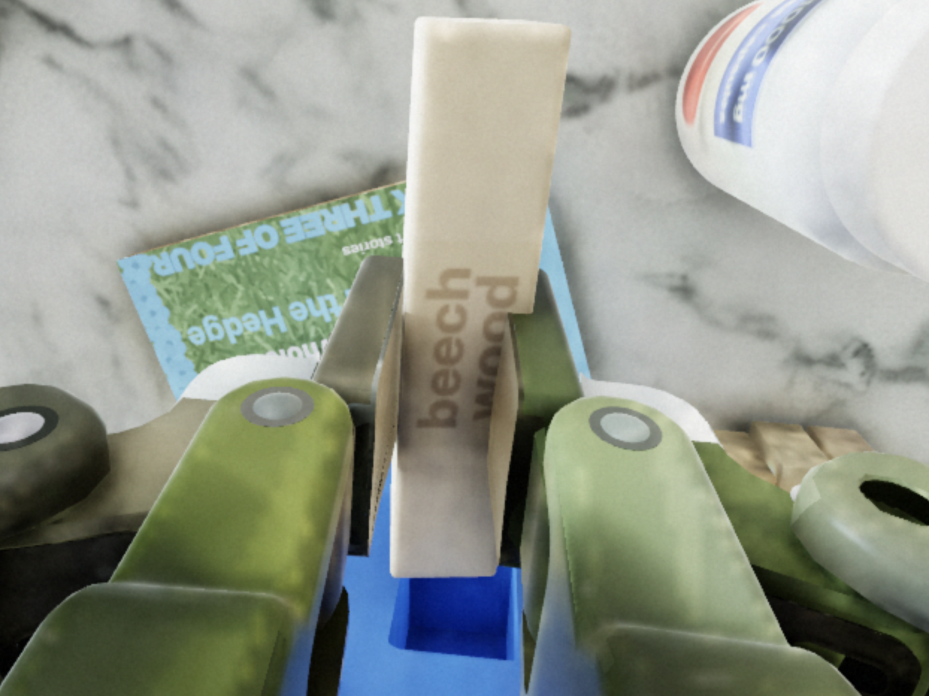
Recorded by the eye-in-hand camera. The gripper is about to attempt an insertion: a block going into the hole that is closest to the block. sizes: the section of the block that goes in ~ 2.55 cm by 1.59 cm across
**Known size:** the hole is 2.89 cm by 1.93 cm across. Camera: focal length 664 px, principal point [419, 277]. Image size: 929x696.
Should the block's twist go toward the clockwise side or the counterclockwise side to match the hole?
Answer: clockwise
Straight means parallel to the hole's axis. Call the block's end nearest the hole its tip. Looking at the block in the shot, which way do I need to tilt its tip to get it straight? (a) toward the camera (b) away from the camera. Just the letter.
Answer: a
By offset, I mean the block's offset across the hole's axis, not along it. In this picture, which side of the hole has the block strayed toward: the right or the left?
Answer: It has strayed toward the left.
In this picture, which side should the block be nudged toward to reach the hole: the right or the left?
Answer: It should be nudged toward the right.
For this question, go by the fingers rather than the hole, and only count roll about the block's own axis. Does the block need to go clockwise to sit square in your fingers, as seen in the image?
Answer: Yes
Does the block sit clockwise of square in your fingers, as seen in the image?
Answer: No
